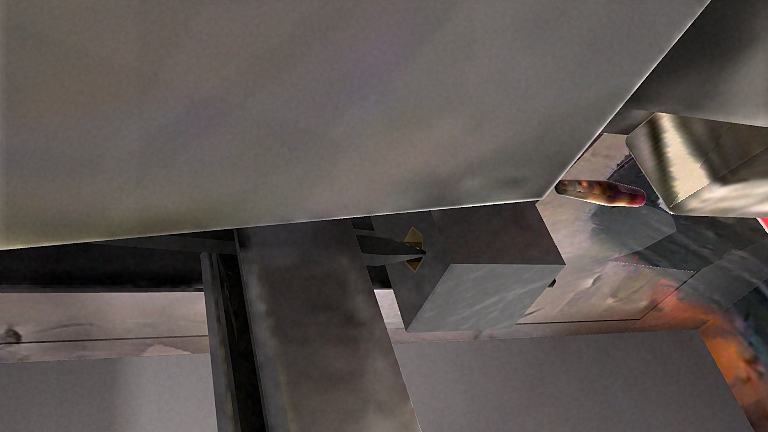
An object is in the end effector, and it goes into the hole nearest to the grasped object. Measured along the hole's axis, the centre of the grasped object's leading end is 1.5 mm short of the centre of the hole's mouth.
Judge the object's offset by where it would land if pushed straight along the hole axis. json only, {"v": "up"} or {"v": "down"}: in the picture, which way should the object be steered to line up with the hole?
{"v": "up"}
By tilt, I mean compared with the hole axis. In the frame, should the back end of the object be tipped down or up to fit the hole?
down
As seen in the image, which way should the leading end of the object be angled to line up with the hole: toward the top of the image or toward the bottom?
top
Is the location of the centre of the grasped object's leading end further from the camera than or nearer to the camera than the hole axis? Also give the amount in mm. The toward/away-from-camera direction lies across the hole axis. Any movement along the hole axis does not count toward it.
9.1 mm nearer
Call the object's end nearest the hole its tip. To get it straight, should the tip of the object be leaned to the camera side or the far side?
Lean it 11.8° to the camera side.
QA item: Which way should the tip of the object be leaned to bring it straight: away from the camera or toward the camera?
The tip should be leaned 11.8° toward the camera.
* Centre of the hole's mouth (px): (413, 249)
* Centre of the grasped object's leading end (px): (425, 253)
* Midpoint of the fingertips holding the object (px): (274, 235)
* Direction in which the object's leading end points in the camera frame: [0.80, 0.11, 0.59]
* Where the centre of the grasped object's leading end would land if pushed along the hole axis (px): (431, 253)
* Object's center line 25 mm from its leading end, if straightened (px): (324, 251)
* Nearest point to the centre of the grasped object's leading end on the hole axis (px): (408, 249)
